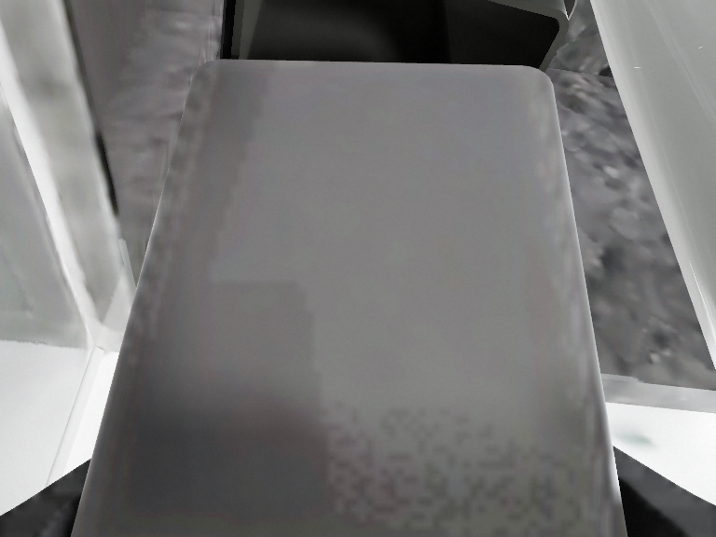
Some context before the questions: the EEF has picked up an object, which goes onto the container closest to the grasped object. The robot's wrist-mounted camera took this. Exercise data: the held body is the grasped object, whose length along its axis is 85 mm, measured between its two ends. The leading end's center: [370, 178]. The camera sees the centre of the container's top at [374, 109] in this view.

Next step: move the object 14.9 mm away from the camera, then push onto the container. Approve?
Not yet. That move goes the wrong way. Tilt the object's rear end 8° toward the camera, pivoting on its leading end. Twist it 14° clockwise, as seen from its rear end. Move the object 14.9 mm toward the camera. Then slide it straight on.

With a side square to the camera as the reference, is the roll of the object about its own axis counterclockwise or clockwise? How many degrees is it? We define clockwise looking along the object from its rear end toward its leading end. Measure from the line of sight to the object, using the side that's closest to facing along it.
Counterclockwise, 1°

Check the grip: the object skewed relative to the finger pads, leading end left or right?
Right

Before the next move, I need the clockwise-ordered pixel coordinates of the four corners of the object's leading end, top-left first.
[183, 56], [562, 64], [495, 260], [245, 252]

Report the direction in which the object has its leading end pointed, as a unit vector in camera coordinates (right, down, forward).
[0.05, -0.86, 0.51]

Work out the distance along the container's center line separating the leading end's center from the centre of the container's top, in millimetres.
5.3 mm

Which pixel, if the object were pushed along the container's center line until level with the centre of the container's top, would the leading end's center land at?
[370, 162]

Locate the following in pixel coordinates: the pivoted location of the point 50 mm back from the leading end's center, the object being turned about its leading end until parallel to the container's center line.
[363, 375]
